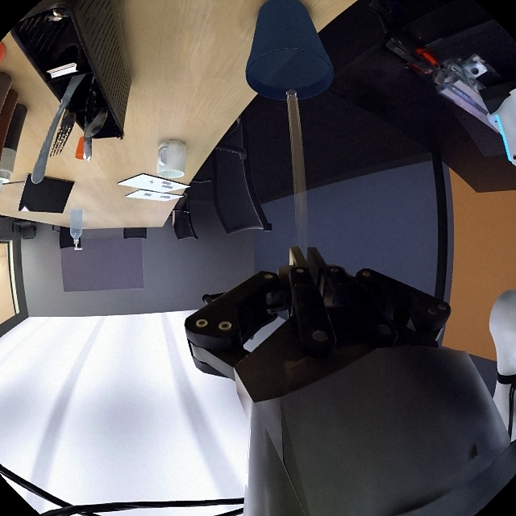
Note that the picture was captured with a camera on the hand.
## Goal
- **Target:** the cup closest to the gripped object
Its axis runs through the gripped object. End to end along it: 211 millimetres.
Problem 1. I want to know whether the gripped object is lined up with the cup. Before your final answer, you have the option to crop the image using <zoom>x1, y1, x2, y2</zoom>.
<zoom>190, 0, 350, 160</zoom>
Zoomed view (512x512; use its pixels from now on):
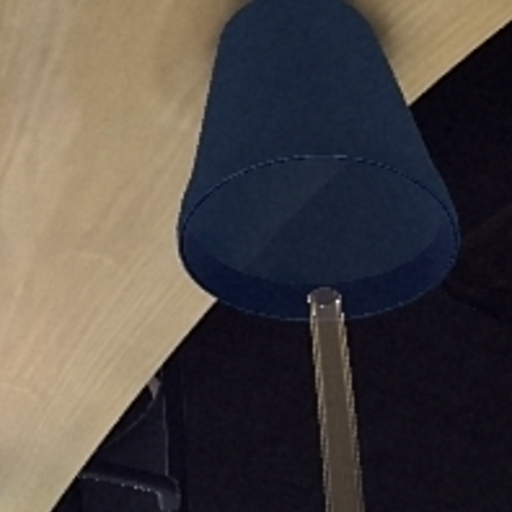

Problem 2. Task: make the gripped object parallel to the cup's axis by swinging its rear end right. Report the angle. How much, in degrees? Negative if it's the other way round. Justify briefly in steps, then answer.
Leading end at [324, 296]
50 mm back along its center line: [338, 427]
If it were straight, that would be at [333, 437]
The difference has a component of 4.8 px right
At about 3.68 px/mm, that's 4.8 / 3.68 = 1.3 mm
Its rear end leans asin(1.3 / 50) = 1° that way, so its leading end points left
Final answer: -1

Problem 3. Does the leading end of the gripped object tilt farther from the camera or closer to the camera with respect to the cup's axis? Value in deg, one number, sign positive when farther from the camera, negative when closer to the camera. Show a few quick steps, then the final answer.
If it were straight, the gripped object would be seen about 53° from end-on
It's seen about 47° from end-on
Its rear end leans 53 - 47 = 6° closer to the camera, so its leading end points farther from the camera
Final answer: 6

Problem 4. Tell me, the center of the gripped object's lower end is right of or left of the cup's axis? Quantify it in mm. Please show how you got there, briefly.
Leading end at [324, 296], cup at [319, 249]
Gap along the axis ≈ 17.0 mm
Pushed straight in, it lands at [321, 256]
Its miss has a component of 1.3 px right
Scale that way ≈ 3.3 px/mm
Offset = 1.3 / 3.3 = 0.4 mm
Final answer: right, 0.4 mm

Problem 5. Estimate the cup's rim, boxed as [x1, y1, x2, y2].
[183, 159, 454, 319]

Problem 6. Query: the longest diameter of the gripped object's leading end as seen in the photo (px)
32 px

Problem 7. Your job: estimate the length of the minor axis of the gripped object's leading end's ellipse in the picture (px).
20 px

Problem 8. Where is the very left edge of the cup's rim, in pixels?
[185, 260]

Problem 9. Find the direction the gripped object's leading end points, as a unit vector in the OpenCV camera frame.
[-0.01, -1.00, 0.04]

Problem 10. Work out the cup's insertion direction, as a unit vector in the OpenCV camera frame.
[-0.01, -1.00, -0.07]

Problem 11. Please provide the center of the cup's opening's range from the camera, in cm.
24.8 cm

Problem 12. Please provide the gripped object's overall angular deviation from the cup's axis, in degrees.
7 degrees
